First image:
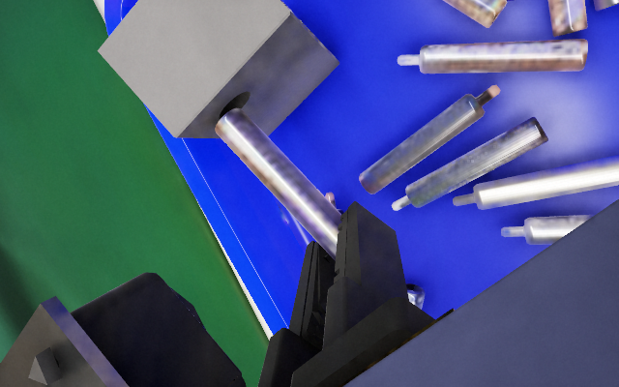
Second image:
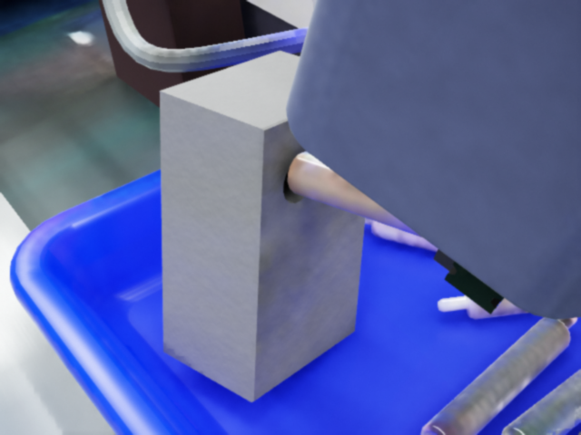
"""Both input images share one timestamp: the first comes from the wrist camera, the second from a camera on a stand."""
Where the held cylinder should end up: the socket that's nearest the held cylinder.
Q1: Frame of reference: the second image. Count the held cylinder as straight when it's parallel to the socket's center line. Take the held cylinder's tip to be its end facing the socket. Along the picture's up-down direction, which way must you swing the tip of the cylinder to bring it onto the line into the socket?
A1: Upward
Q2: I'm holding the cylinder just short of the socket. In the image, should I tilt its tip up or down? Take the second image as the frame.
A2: Up
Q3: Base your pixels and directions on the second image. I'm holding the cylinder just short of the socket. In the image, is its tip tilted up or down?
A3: Down
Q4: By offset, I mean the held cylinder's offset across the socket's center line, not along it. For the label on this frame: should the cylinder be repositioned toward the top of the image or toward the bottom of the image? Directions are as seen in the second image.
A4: Bottom
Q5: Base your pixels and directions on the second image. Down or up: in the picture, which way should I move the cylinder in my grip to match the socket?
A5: down
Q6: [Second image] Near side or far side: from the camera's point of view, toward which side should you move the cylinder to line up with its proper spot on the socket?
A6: Far side
